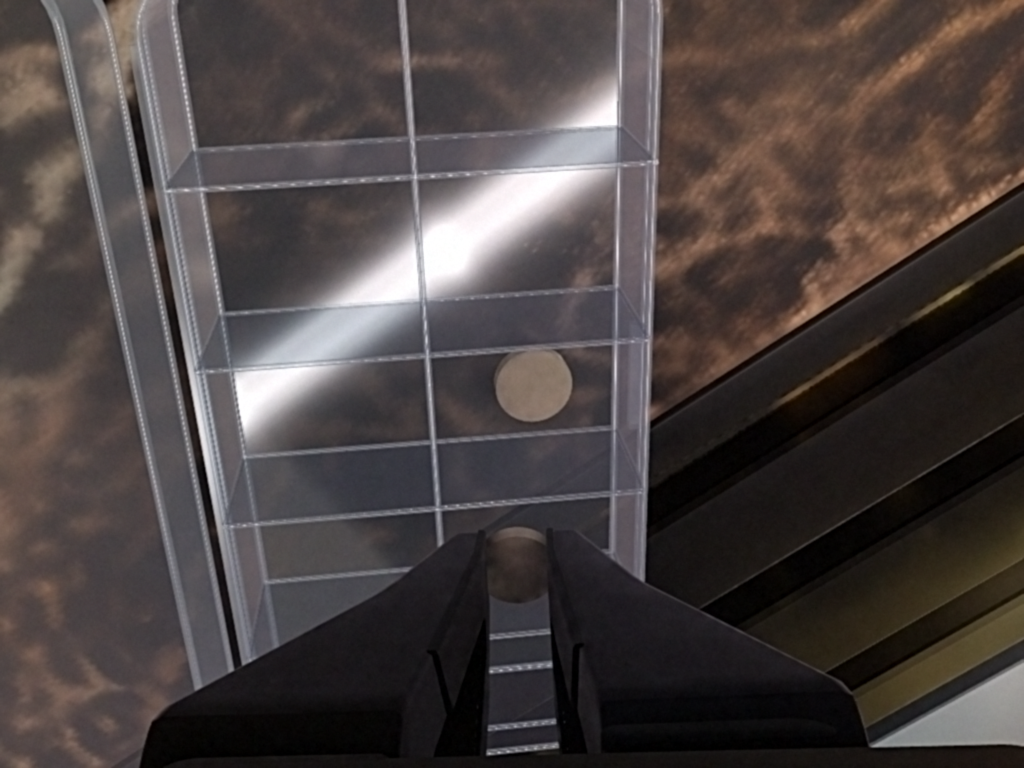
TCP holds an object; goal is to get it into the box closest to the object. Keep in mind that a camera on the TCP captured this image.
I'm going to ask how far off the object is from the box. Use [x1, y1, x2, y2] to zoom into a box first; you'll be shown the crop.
[270, 268, 770, 768]
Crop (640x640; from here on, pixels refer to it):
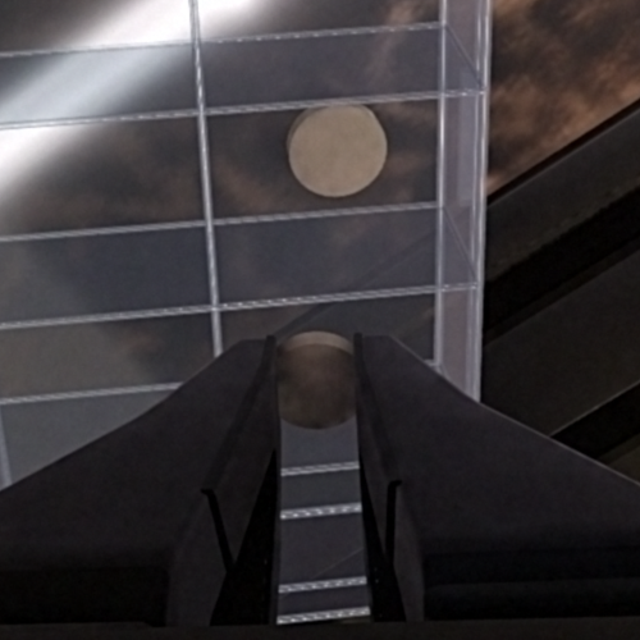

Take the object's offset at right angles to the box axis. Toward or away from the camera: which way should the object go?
Away from the camera

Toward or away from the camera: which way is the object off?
Toward the camera

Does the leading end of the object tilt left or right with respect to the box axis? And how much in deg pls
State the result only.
6° right
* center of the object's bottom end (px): (316, 368)
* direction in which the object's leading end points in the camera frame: [-0.01, -0.44, 0.90]
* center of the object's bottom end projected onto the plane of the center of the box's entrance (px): (315, 362)
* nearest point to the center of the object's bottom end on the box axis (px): (352, 389)
